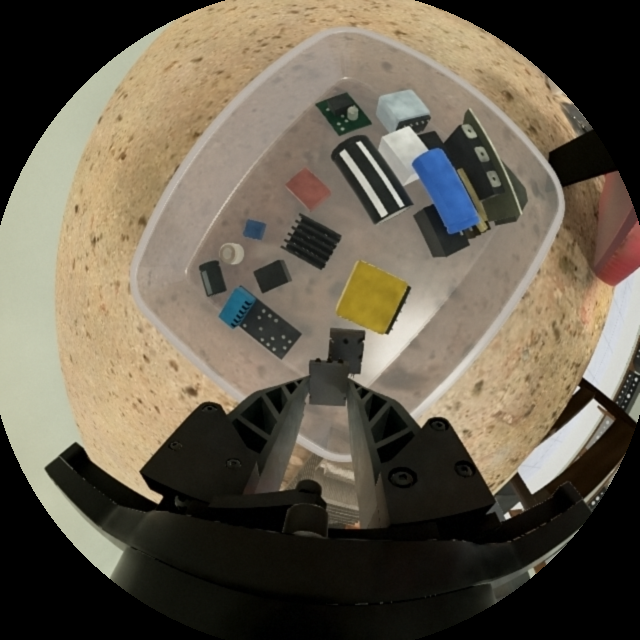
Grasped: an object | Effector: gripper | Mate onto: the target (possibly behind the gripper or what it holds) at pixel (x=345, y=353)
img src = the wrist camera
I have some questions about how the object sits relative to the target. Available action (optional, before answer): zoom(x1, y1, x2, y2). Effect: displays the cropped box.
zoom(270, 320, 390, 440)
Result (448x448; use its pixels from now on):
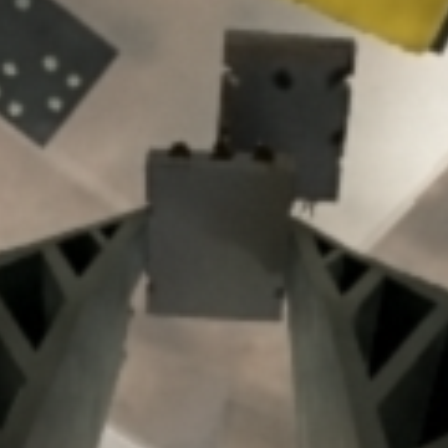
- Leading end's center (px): (218, 229)
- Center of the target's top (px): (283, 123)
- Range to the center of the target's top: 12.9 cm
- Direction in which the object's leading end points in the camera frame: [0.09, -0.32, 0.94]
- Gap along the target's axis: 13.1 mm
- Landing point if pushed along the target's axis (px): (224, 188)
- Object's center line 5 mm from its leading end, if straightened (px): (216, 247)

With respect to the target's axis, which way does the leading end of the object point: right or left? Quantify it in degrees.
Left, 1°

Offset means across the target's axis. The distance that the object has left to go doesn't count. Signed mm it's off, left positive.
8.1 mm

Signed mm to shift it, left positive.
-8.1 mm

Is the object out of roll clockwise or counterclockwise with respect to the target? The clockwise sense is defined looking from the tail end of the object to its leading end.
Counterclockwise

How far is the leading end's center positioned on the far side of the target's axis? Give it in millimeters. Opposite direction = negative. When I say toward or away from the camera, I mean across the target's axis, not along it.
11.4

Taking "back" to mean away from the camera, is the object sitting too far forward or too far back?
too far back

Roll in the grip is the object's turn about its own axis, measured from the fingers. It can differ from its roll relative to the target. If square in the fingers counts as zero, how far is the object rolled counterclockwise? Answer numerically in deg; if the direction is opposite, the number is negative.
1

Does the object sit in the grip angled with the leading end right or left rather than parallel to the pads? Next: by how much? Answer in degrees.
0°
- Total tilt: 5°
